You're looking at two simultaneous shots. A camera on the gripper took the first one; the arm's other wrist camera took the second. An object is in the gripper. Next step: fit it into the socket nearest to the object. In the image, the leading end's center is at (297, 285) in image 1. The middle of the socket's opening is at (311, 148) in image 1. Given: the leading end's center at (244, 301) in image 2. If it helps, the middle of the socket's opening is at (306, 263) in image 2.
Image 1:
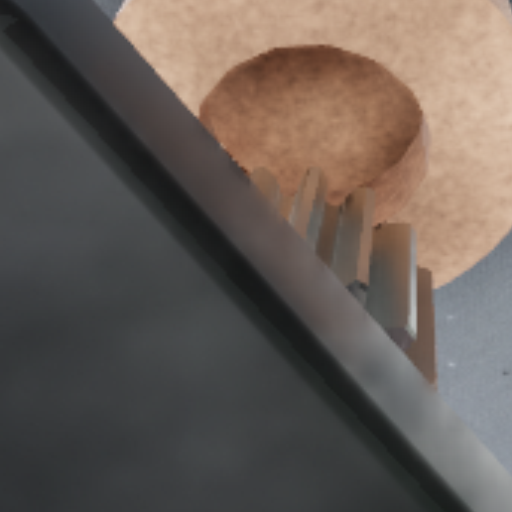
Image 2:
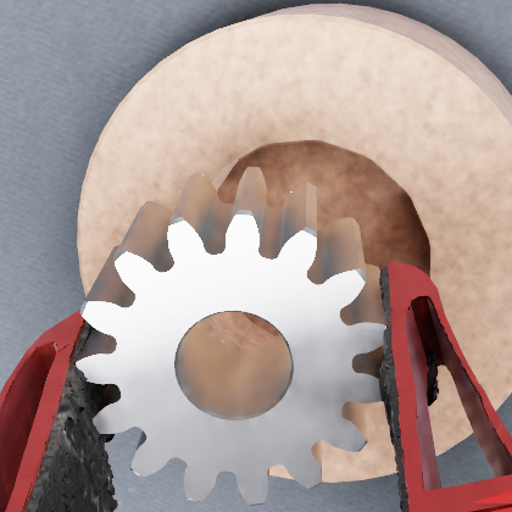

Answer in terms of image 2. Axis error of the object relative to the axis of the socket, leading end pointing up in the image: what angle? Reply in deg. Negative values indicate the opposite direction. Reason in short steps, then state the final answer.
Leading end at (244, 301)
20 mm back along its center line: (236, 350)
If it were straight, that would be at (207, 346)
The difference has a component of 3.3 px down in the image
At about 6.87 px/mm, that's 3.3 / 6.87 = 0.5 mm
Its back end leans asin(0.5 / 20) = 1° that way, so its leading end points up in the image
Answer: 1
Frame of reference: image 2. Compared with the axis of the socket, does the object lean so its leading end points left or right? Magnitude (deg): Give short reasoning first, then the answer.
Leading end at (244, 301)
20 mm back along its center line: (236, 350)
If it were straight, that would be at (207, 346)
The difference has a component of 28.1 px right
At about 7.11 px/mm, that's 28.1 / 7.11 = 4.0 mm
Its back end leans asin(4.0 / 20) = 12° that way, so its leading end points left
Answer: left, 12 degrees
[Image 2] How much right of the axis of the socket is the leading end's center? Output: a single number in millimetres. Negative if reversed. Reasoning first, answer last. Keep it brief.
Leading end at (244, 301), socket at (306, 263)
Gap along the axis ≈ 31.0 mm
Pushed straight in, it lands at (288, 247)
Its miss has a component of 18.2 px left
Scale that way ≈ 5.5 px/mm
Offset = 18.2 / 5.5 = 3.3 mm
Answer: -3.3
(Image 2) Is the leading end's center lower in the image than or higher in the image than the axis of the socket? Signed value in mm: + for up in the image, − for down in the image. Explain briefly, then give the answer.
Leading end at (244, 301), socket at (306, 263)
Gap along the axis ≈ 31.0 mm
Pushed straight in, it lands at (288, 247)
Its miss has a component of 14.9 px up in the image
Scale that way ≈ 5.4 px/mm
Offset = 14.9 / 5.4 = 2.8 mm
Answer: 2.8
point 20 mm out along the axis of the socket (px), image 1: (306, 219)
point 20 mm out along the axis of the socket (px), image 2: (281, 298)
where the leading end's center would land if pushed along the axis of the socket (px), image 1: (307, 166)
